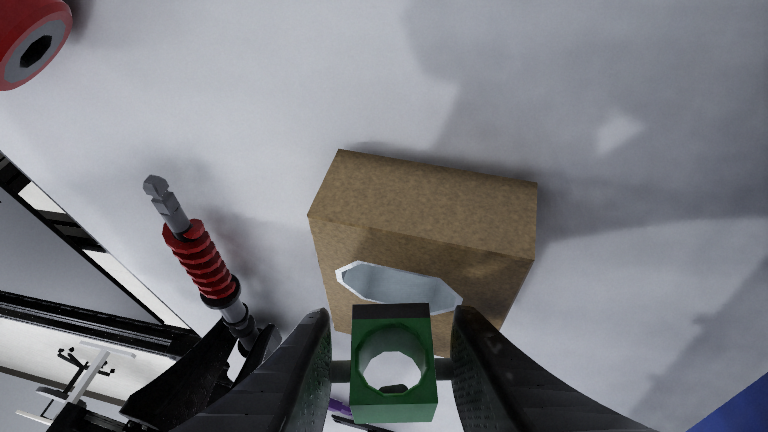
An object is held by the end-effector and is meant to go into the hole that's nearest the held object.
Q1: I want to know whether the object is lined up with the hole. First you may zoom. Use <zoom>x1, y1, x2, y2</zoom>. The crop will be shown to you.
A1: <zoom>290, 152, 570, 432</zoom>
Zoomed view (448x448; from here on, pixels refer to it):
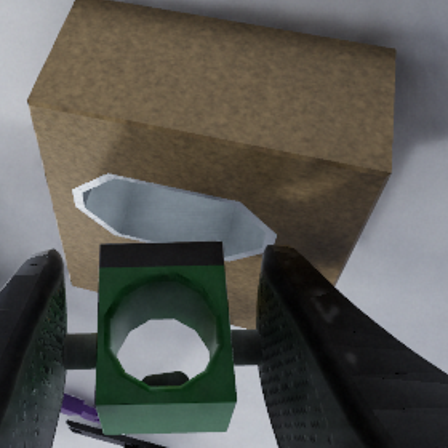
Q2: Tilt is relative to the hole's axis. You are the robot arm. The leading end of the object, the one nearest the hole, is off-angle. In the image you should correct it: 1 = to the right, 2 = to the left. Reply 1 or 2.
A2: 1
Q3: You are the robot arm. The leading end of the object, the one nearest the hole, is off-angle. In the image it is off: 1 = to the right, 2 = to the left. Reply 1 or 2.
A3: 2
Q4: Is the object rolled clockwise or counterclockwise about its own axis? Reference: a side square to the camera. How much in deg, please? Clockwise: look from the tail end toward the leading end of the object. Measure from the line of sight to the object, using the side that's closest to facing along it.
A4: Clockwise, 1°
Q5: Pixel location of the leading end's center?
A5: (161, 264)
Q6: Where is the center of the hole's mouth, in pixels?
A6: (171, 219)
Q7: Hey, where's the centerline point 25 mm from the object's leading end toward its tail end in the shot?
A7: (165, 404)
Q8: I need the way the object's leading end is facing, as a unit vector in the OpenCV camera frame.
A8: [-0.02, -0.78, 0.62]
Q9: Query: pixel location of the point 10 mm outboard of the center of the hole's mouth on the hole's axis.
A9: (159, 265)
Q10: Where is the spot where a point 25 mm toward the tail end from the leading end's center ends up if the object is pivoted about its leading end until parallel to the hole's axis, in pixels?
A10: (125, 399)
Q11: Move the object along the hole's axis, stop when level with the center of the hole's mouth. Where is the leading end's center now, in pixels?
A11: (173, 219)
